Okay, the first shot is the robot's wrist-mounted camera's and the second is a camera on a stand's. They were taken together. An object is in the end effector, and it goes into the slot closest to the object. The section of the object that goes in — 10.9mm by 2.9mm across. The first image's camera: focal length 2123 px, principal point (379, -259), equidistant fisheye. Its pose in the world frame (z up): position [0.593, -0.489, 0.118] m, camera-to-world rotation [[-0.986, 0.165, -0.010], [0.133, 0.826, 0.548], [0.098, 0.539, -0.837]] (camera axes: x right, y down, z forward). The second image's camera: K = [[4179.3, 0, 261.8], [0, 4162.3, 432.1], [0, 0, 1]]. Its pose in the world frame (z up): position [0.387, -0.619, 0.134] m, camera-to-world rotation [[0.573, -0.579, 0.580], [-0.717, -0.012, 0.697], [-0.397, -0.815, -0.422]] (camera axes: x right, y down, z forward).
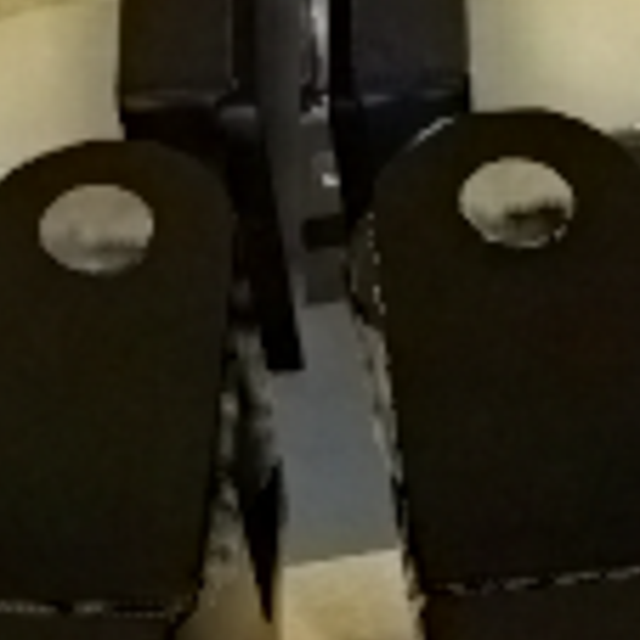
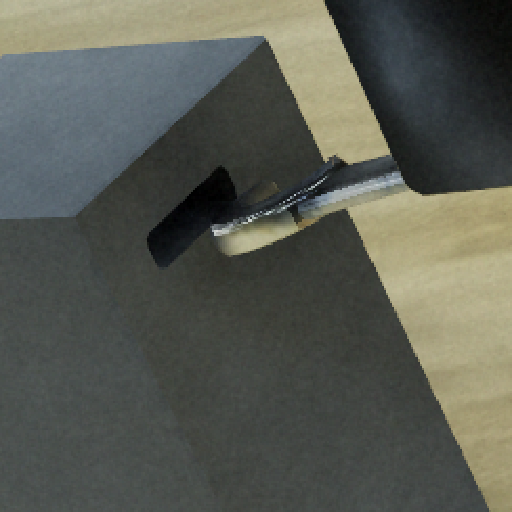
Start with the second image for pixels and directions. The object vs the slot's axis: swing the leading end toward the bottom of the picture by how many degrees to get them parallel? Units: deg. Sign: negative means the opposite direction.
-8

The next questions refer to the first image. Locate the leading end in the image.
(366, 178)

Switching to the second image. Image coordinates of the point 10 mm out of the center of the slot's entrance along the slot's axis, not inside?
(277, 214)

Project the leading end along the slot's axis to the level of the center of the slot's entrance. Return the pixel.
(192, 219)

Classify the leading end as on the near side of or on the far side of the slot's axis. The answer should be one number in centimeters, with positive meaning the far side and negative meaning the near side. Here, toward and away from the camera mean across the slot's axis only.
0.00

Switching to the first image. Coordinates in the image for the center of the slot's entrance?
(374, 223)

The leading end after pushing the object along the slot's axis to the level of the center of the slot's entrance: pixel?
(375, 222)

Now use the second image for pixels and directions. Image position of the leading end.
(234, 217)

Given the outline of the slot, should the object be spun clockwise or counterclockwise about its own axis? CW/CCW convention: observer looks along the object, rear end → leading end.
counterclockwise

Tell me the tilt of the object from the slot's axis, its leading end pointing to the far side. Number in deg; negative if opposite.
8

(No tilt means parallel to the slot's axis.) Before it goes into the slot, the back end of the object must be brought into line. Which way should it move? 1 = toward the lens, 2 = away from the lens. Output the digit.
2

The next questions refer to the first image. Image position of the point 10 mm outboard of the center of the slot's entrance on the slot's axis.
(356, 134)

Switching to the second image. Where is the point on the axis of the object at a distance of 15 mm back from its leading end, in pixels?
(345, 188)

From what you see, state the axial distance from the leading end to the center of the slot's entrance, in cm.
0.50 cm

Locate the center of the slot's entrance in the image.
(192, 217)
